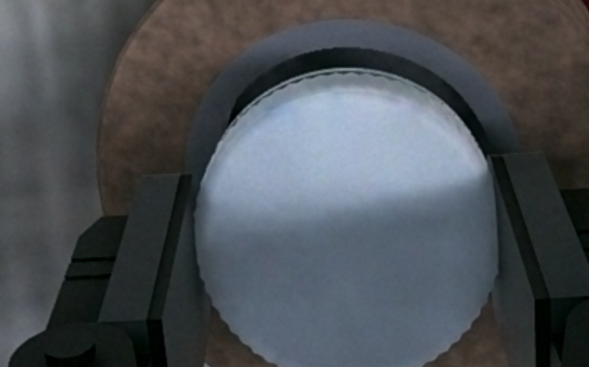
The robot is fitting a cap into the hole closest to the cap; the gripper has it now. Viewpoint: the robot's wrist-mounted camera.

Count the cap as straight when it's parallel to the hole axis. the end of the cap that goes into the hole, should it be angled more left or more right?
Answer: right
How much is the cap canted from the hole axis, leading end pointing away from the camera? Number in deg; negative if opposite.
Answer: 11
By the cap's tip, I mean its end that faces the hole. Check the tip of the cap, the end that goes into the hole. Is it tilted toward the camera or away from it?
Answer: Away from it
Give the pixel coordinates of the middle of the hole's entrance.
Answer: (352, 184)
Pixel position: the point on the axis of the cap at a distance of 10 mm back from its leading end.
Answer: (348, 231)
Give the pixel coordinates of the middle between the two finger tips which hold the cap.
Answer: (346, 252)
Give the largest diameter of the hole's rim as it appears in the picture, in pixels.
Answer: 288
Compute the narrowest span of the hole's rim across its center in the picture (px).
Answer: 264
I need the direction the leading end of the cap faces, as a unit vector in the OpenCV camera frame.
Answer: [0.05, -0.12, 0.99]
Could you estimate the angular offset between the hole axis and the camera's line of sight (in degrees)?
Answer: 24
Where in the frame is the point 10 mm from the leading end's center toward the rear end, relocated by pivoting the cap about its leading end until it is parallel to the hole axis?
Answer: (337, 243)
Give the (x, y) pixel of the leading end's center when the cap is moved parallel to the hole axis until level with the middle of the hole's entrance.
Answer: (356, 184)
